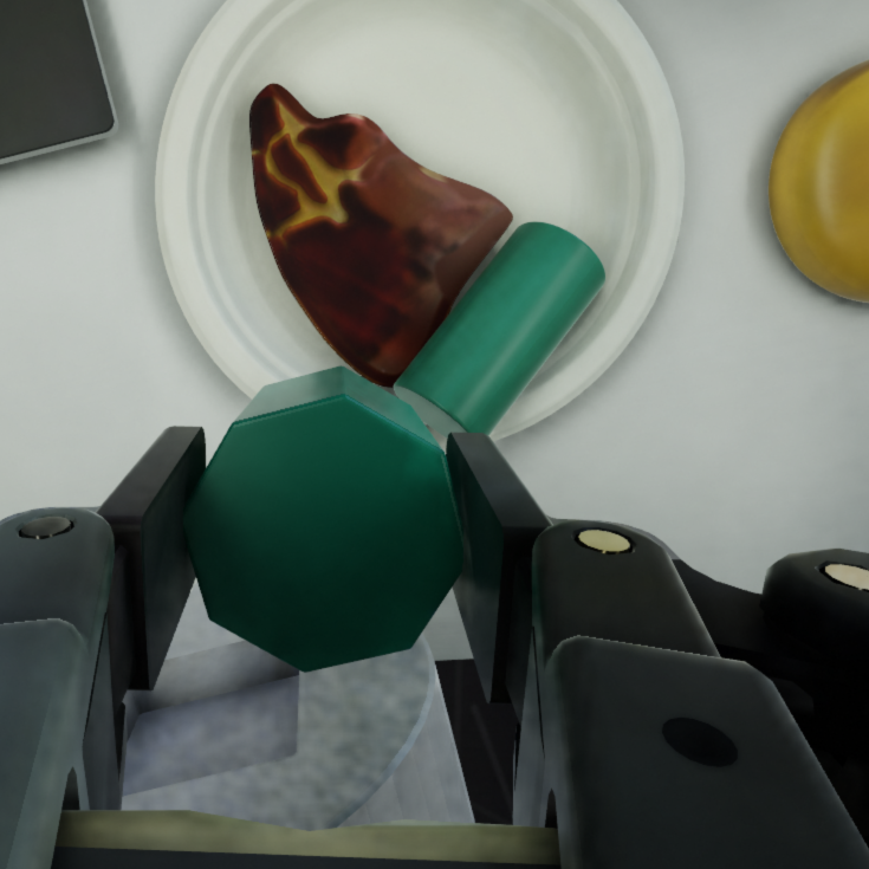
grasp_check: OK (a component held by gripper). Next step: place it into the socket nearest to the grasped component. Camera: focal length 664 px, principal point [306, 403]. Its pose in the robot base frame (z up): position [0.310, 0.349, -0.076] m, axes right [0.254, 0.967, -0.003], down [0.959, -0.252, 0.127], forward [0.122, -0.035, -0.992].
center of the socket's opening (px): [196, 704]
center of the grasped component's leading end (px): [353, 599]
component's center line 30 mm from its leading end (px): [308, 433]
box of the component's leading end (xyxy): [293, 544, 422, 677]
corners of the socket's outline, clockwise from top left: [125, 669], [301, 626], [296, 755], [49, 813]
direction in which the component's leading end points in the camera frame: [0.26, 0.96, 0.14]
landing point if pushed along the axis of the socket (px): [376, 683]

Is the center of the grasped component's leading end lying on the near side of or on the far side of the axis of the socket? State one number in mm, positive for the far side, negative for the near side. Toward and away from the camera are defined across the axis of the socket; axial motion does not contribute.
-13.8

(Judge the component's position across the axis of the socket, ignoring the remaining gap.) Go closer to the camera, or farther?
Farther.

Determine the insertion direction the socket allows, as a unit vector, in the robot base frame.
[1.00, 0.00, 0.00]

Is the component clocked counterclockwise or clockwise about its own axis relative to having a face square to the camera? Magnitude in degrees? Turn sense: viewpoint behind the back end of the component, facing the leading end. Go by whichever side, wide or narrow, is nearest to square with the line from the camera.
clockwise, 5.2 degrees

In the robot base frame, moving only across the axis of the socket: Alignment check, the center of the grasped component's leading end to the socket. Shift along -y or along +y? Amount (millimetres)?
-y, 34.0 mm

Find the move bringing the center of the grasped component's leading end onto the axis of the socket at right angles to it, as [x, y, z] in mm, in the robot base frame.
[0.0, -34.0, -7.6]

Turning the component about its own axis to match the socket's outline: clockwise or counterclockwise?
counterclockwise

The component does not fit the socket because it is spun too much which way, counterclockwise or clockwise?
clockwise

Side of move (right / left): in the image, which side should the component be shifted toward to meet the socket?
Left

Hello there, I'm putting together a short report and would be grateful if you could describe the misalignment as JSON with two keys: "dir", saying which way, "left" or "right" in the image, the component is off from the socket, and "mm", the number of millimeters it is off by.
{"dir": "right", "mm": 32.0}
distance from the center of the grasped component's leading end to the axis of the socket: 34.8 mm
